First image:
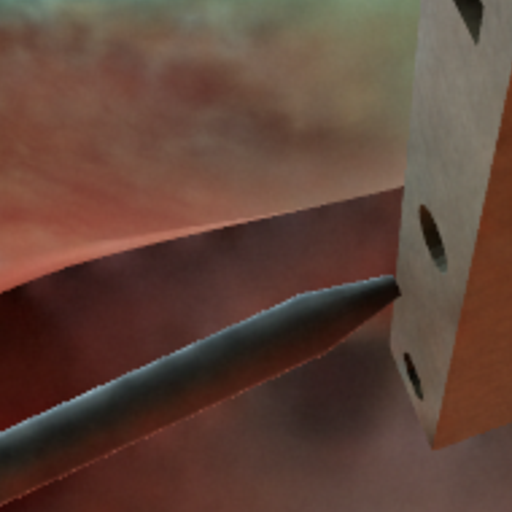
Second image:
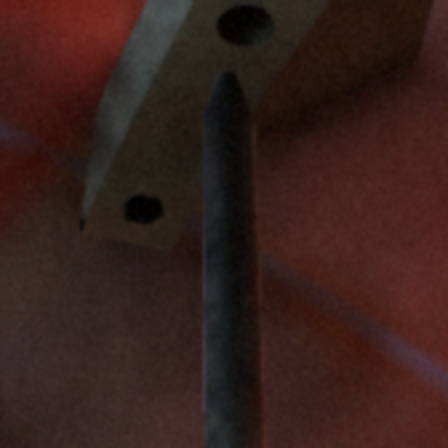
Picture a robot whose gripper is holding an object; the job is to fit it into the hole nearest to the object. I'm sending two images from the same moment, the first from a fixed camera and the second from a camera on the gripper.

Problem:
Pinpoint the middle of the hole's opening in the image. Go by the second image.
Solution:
(245, 26)

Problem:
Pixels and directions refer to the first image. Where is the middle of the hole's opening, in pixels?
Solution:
(432, 239)

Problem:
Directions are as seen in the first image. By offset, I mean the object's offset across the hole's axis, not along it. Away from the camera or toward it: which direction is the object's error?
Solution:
Away from the camera.

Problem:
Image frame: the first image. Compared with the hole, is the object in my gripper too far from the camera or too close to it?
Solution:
It's too far from the camera.

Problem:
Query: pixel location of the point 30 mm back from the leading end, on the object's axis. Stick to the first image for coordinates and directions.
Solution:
(76, 430)

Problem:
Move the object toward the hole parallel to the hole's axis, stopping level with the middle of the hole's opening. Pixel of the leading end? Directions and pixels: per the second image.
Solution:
(227, 63)

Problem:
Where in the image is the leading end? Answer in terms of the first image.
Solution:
(397, 285)

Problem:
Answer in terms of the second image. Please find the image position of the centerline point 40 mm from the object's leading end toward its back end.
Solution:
(226, 335)

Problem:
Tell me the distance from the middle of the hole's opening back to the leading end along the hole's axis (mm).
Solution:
3 mm

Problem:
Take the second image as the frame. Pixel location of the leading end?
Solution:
(227, 76)

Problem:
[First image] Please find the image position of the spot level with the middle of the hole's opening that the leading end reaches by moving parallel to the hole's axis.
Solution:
(430, 273)

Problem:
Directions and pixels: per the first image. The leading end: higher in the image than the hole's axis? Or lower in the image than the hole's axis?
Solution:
lower

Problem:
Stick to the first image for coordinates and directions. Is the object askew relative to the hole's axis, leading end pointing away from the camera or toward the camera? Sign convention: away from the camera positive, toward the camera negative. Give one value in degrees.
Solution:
-5

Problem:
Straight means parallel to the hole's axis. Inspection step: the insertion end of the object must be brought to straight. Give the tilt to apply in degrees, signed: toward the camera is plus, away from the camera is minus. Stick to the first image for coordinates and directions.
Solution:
-5°

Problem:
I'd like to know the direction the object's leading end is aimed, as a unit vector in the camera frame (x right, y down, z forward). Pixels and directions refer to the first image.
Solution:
[0.91, -0.40, 0.14]

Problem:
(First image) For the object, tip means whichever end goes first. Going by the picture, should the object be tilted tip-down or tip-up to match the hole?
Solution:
tip-down

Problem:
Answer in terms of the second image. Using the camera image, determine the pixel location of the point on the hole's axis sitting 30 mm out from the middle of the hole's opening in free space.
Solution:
(248, 172)

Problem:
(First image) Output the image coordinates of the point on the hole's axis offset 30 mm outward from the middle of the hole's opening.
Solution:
(84, 356)

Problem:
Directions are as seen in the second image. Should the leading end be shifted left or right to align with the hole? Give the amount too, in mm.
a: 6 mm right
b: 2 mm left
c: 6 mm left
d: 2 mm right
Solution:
d

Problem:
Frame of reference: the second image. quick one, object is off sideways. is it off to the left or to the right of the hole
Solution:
to the left

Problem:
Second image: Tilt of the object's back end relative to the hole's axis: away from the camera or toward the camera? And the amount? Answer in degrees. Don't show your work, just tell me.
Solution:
away, 8°

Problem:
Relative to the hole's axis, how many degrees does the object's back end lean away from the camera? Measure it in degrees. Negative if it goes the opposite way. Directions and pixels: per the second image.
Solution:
8
